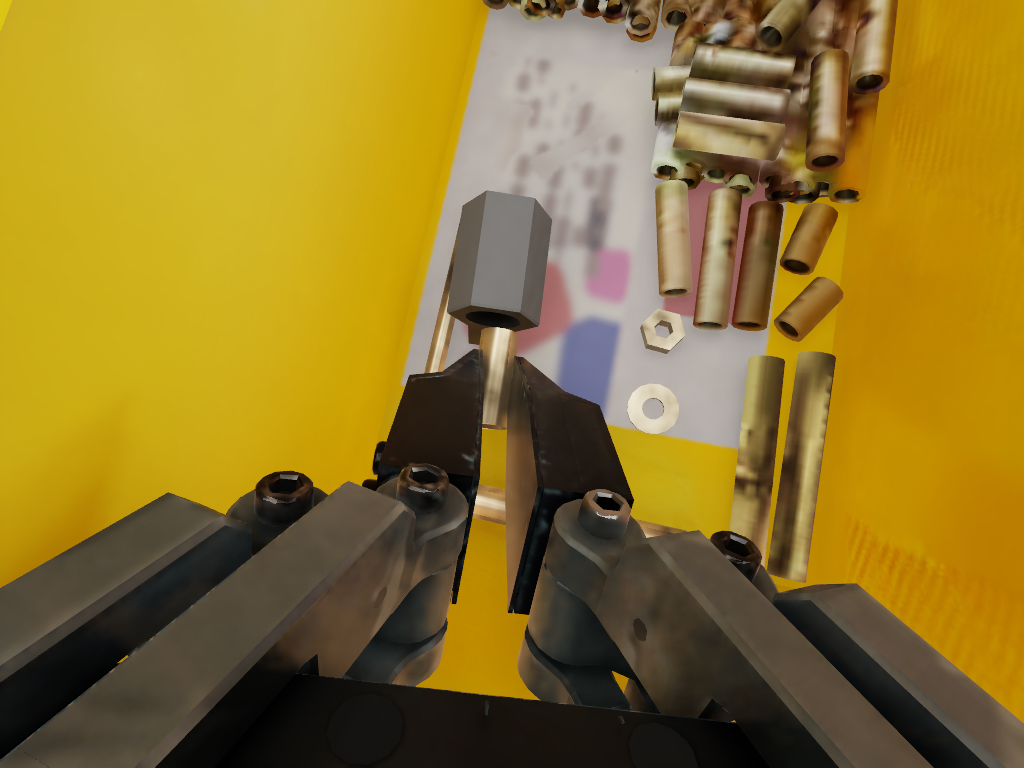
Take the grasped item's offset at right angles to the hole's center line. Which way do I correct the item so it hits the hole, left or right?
left
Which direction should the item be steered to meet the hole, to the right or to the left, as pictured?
It should be steered to the left.
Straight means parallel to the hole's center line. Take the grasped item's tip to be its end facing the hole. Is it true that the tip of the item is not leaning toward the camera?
Yes
